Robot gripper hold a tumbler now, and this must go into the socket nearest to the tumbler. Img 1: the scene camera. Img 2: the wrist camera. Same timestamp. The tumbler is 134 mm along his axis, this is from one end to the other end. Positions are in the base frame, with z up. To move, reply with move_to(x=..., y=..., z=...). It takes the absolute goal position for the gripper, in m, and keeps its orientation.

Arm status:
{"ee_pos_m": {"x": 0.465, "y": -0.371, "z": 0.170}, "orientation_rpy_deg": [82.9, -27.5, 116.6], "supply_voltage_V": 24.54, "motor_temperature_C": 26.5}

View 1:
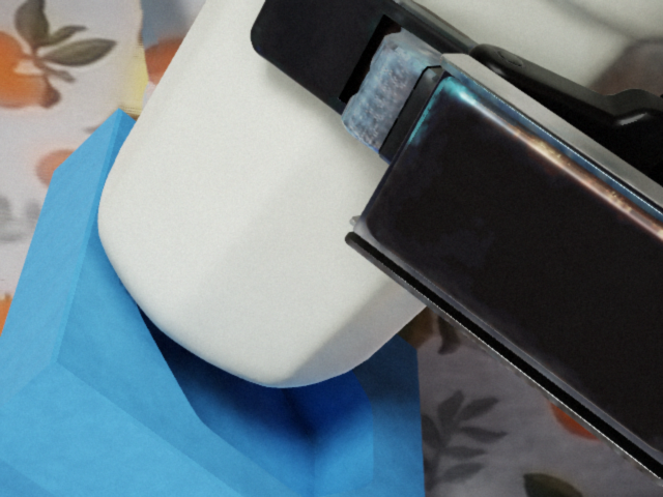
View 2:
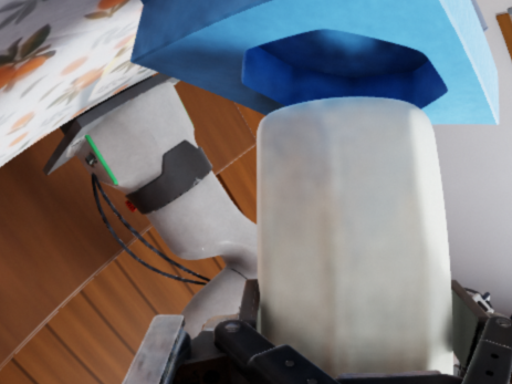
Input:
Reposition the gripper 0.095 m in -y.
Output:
move_to(x=0.465, y=-0.466, z=0.170)
